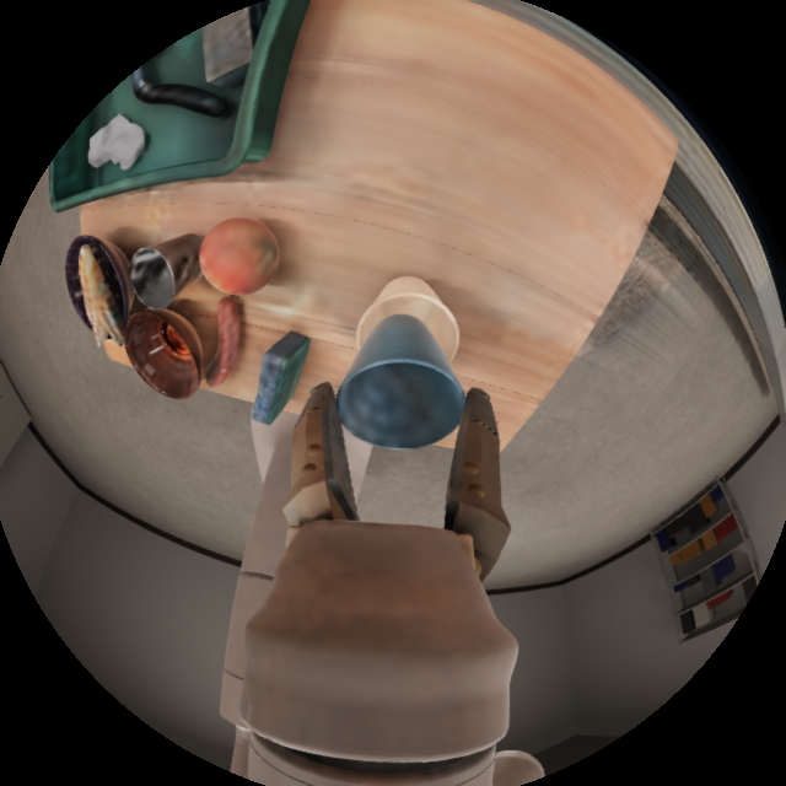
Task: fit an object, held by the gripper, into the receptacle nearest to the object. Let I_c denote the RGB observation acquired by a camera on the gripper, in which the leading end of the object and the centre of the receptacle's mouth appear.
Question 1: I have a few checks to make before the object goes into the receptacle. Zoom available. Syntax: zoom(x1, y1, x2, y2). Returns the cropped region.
zoom(310, 250, 500, 440)
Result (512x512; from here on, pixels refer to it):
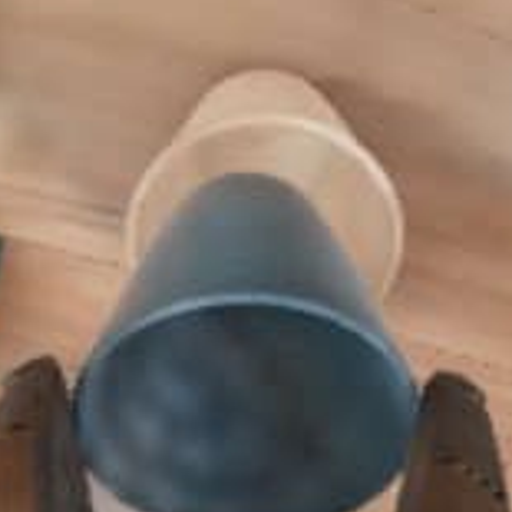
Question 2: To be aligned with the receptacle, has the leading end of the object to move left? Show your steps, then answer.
Leading end at (246, 238), receptacle at (264, 248)
Gap along the axis ≈ 3.0 mm
Pushed straight in, it lands at (246, 233)
Its miss has a component of 17.6 px left
Scale that way ≈ 3.17 px/mm
Offset = 17.6 / 3.17 = 5.6 mm
Final answer: No
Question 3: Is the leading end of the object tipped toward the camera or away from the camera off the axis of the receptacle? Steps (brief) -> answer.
If it were straight, the object would be seen about 30° from end-on
It's seen about 33° from end-on
Its tail end leans 33 - 30 = 3° away from the camera, so its leading end points toward the camera
Final answer: Toward
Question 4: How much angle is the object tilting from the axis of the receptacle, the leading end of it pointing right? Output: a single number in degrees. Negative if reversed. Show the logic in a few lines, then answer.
Leading end at (246, 238)
50 mm back along its center line: (246, 343)
If it were straight, that would be at (244, 336)
The difference has a component of 1.5 px right
At about 3.86 px/mm, that's 1.5 / 3.86 = 0.4 mm
Its tail end leans asin(0.4 / 50) = 0° that way
Final answer: 0
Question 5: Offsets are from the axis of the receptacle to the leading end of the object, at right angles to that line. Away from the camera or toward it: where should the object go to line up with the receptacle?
Away from it
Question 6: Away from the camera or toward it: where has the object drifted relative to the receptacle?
Toward it
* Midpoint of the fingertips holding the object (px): (247, 388)
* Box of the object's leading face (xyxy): [169, 169, 323, 299]
